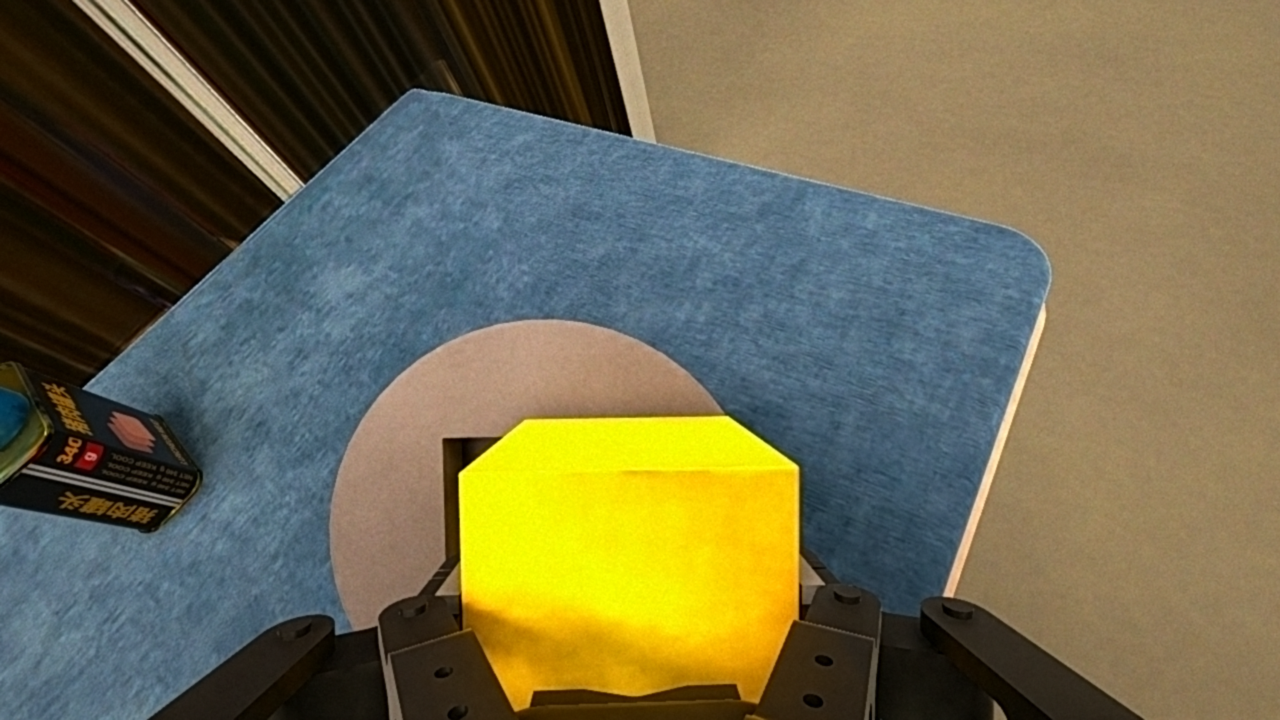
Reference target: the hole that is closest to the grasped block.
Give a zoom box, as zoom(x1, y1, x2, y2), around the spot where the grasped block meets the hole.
zoom(260, 0, 980, 720)
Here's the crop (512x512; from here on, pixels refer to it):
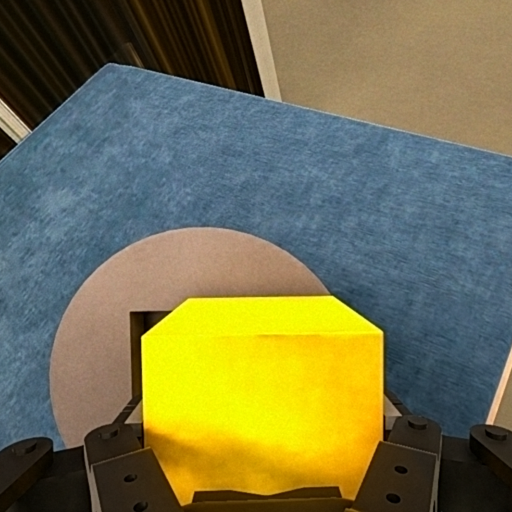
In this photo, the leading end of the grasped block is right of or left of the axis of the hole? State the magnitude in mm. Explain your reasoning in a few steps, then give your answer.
Leading end at (262, 368), hole at (203, 381)
Gap along the axis ≈ 2.2 mm
Pushed straight in, it lands at (262, 367)
Its miss has a component of 53.0 px right
Scale that way ≈ 2.05 px/mm
Offset = 53.0 / 2.05 = 25.9 mm
So: right, 25.9 mm
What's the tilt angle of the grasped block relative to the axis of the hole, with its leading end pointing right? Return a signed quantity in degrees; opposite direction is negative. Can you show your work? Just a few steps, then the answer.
Leading end at (262, 368)
50 mm back along its center line: (264, 419)
If it were straight, that would be at (259, 419)
The difference has a component of 4.2 px right
At about 2.92 px/mm, that's 4.2 / 2.92 = 1.4 mm
Its back end leans asin(1.4 / 50) = 2° that way, so its leading end points left
So: -2
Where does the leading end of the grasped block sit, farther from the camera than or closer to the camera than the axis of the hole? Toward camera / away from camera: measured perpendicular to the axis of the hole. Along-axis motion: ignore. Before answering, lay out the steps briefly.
Leading end at (262, 368), hole at (203, 381)
Gap along the axis ≈ 2.2 mm
Pushed straight in, it lands at (262, 367)
Its miss has a component of 29.1 px closer to the camera
Scale that way ≈ 2.03 px/mm
Offset = 29.1 / 2.03 = 14.3 mm
So: closer
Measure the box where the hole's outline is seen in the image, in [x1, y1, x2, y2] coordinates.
[129, 308, 276, 453]
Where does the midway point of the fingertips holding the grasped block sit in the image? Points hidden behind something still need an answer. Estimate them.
(263, 400)
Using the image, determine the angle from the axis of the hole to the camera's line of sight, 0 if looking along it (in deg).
23°
